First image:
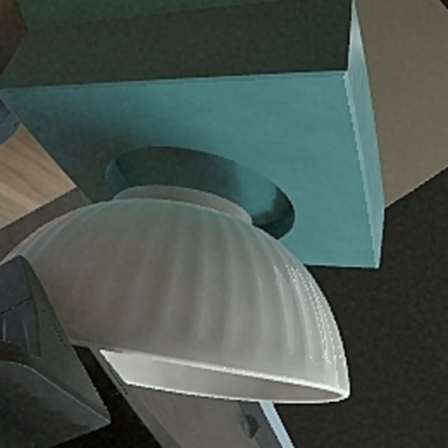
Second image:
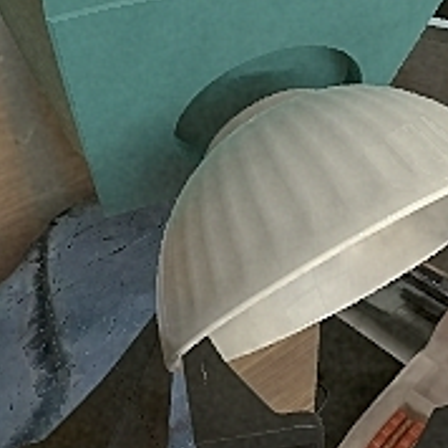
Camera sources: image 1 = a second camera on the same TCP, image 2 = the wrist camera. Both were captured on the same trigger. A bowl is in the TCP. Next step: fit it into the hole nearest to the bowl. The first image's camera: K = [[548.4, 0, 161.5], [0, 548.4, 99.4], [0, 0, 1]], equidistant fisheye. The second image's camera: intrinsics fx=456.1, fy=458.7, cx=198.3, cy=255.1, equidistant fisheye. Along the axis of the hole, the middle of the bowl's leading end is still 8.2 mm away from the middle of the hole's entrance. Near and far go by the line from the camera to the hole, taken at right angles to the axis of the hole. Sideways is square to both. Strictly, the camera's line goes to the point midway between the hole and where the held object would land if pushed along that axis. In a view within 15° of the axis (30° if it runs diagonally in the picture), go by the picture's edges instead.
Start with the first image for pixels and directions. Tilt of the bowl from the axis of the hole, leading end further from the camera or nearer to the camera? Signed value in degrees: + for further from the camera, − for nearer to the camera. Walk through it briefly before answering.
If it were straight, the bowl would be seen about 65° from end-on
It's seen about 69° from end-on
Its rear end leans 69 - 65 = 4° further from the camera, so its leading end points nearer to the camera
Answer: -4
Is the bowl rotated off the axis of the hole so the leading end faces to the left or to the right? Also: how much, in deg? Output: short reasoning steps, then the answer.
Leading end at (181, 216)
50 mm back along its center line: (159, 338)
If it were straight, that would be at (144, 333)
The difference has a component of 15.2 px to the right
At about 2.75 px/mm, that's 15.2 / 2.75 = 5.5 mm
Its rear end leans asin(5.5 / 50) = 6° that way, so its leading end points to the left
Answer: left, 6°
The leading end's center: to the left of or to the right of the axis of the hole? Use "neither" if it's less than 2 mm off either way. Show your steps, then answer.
Leading end at (181, 216), hole at (198, 203)
Gap along the axis ≈ 8.2 mm
Pushed straight in, it lands at (187, 198)
Its miss has a component of 12.0 px to the left
Scale that way ≈ 2.46 px/mm
Offset = 12.0 / 2.46 = 4.9 mm
Answer: left
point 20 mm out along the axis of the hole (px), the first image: (185, 247)
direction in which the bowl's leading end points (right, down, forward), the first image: [0.18, -0.82, 0.54]
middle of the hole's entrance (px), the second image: (271, 115)
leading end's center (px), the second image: (269, 138)
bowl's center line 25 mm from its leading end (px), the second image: (300, 190)
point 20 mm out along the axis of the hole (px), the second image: (290, 157)
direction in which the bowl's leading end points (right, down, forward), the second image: [-0.41, -0.86, 0.32]
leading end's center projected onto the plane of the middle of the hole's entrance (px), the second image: (261, 122)
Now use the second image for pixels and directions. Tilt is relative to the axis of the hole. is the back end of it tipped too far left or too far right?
right
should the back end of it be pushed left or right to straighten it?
left
